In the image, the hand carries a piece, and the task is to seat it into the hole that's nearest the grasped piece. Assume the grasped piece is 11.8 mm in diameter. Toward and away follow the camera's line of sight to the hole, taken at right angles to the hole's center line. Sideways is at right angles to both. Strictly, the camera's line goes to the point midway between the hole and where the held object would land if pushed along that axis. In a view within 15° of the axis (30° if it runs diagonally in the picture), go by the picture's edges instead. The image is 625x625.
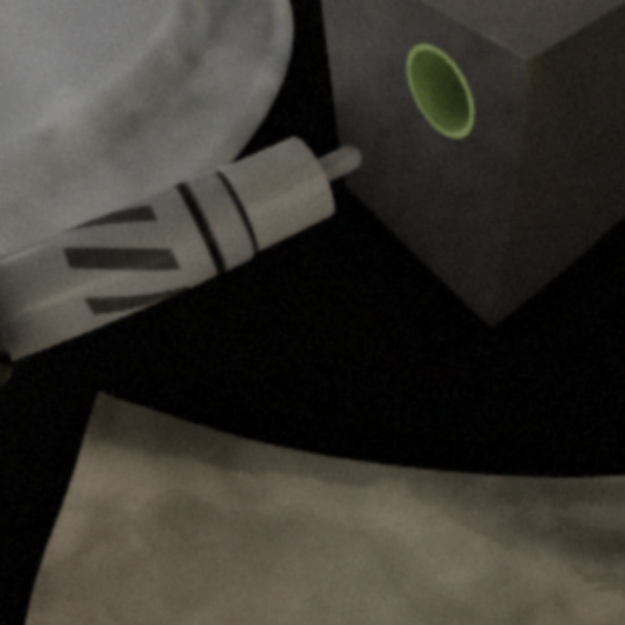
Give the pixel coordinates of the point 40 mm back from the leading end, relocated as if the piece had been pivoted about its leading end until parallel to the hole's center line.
[71, 289]
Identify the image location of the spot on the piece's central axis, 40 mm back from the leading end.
[68, 284]
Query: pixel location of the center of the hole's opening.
[438, 91]
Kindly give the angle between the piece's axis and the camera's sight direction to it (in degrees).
68°
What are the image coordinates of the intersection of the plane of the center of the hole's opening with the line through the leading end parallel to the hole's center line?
[441, 109]
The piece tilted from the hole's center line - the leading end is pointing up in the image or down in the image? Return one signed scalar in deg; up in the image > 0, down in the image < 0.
-1
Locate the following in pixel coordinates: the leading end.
[359, 153]
